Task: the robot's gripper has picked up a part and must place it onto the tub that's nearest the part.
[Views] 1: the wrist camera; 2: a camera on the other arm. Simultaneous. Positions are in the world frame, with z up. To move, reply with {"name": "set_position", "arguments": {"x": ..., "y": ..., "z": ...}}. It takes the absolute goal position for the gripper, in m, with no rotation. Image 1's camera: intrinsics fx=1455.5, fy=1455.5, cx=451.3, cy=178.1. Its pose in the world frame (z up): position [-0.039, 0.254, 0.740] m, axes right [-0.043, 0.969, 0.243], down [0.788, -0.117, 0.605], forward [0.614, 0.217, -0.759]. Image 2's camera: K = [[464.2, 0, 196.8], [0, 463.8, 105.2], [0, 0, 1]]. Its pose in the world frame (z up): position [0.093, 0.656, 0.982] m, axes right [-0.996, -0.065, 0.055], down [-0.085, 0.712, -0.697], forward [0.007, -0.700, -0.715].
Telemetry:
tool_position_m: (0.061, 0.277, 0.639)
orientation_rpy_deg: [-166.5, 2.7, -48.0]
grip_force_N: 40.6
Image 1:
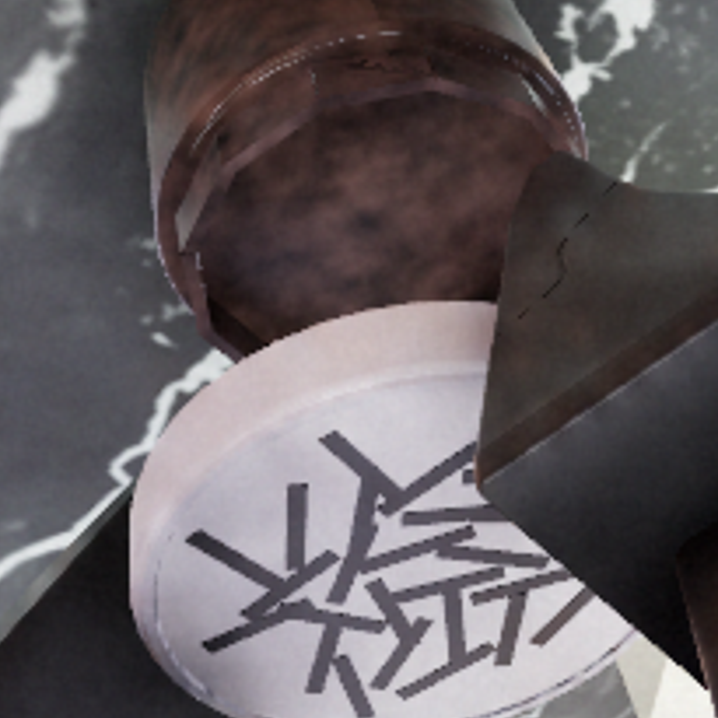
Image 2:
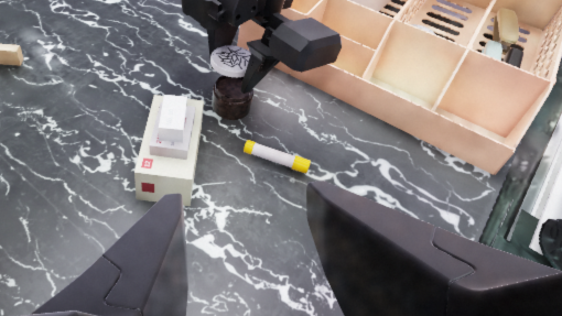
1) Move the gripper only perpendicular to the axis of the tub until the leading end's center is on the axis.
{"name": "set_position", "arguments": {"x": 0.056, "y": 0.281, "z": 0.639}}
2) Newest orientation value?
[-166.5, 2.7, -48.0]
